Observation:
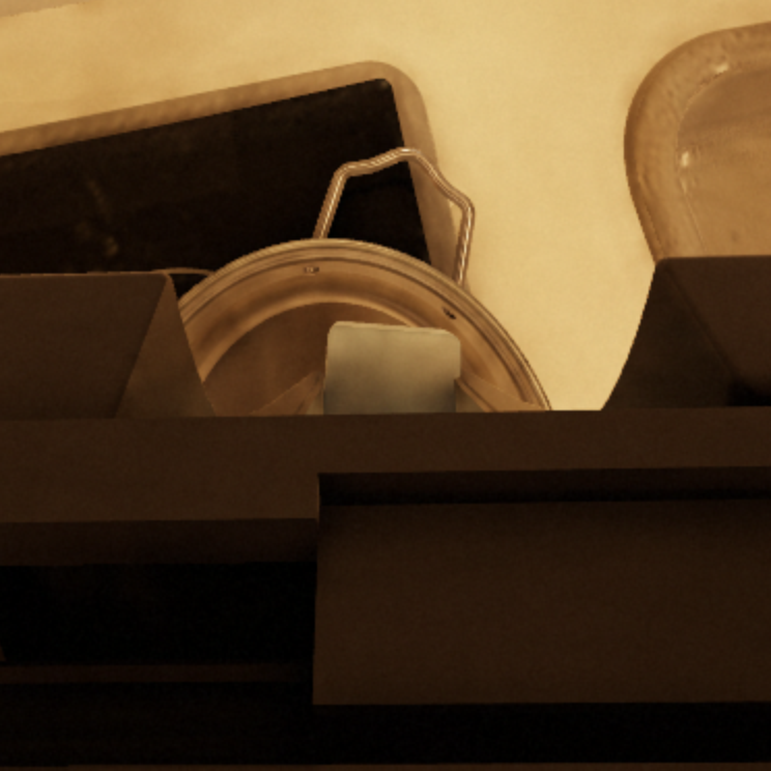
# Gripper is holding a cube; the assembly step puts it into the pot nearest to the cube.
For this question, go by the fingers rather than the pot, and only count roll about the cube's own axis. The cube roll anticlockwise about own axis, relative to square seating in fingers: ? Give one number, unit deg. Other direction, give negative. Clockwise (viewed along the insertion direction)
-5
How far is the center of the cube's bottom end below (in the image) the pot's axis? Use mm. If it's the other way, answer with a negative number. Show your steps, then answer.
Leading end at (388, 388), pot at (328, 506)
Gap along the axis ≈ 6.5 mm
Pushed straight in, it lands at (387, 385)
Its miss has a component of 120.8 px toward the top of the picture
Scale that way ≈ 5.64 px/mm
Offset = 120.8 / 5.64 = 21.4 mm
Final answer: -21.4
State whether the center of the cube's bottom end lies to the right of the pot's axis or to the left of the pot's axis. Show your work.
Leading end at (388, 388), pot at (328, 506)
Gap along the axis ≈ 6.5 mm
Pushed straight in, it lands at (387, 385)
Its miss has a component of 60.0 px to the right
Scale that way ≈ 4.84 px/mm
Offset = 60.0 / 4.84 = 12.4 mm
Final answer: right
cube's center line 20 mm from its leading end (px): (391, 404)
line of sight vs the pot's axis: 12 degrees
